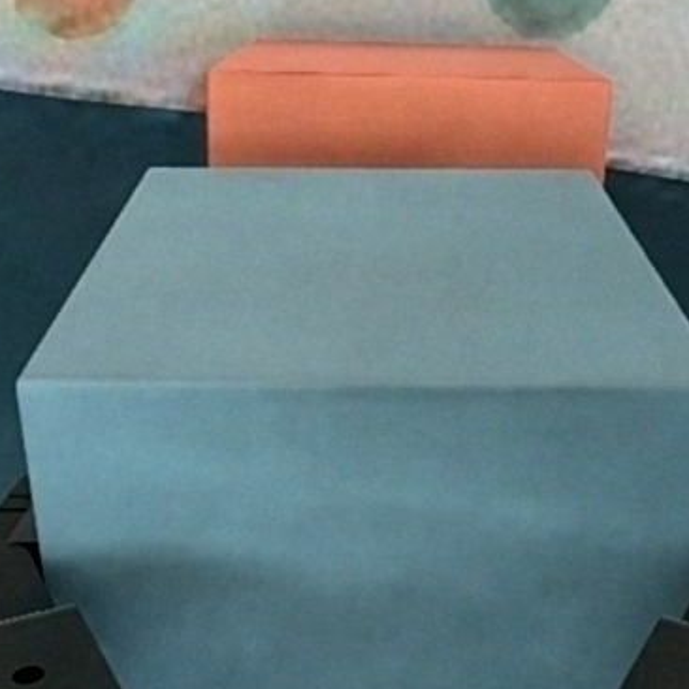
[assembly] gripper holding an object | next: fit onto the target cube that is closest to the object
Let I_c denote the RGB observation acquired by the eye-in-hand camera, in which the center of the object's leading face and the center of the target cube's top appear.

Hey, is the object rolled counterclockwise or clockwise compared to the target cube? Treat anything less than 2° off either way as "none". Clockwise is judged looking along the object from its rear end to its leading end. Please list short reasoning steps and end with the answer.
Across its leading end, its midline runs from (163, 362) to (571, 367)
Matched to the target cube, that would run from (163, 358) to (570, 371)
So it's rolled about 1° counterclockwise
So: none

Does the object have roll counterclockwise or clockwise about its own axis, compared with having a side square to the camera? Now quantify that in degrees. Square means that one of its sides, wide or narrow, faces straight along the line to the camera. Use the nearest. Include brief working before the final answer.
Across its leading end, its midline runs from (163, 362) to (571, 367)
Square to the camera, that would run from (163, 363) to (571, 366)
So it's rolled about 0°
So: 0°

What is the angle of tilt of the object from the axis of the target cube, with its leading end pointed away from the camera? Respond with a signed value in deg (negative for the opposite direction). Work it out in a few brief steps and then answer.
If it were straight, the object would be seen about 21° from end-on
It's seen about 28° from end-on
Its rear end leans 28 - 21 = 7° away from the camera, so its leading end points towards the camera
So: -7

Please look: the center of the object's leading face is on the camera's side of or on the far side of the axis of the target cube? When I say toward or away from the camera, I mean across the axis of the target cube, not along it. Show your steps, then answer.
Leading end at (366, 364), target cube at (400, 270)
Gap along the axis ≈ 16.2 mm
Pushed straight on, it lands at (367, 333)
Its miss has a component of 62.5 px away from the camera
Scale that way ≈ 5.21 px/mm
Offset = 62.5 / 5.21 = 12.0 mm
So: far side

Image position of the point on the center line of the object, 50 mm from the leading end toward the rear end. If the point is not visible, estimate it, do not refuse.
(365, 550)

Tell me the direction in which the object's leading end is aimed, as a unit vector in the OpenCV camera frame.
[0.03, -0.43, 0.90]

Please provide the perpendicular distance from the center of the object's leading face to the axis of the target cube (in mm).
13.5 mm
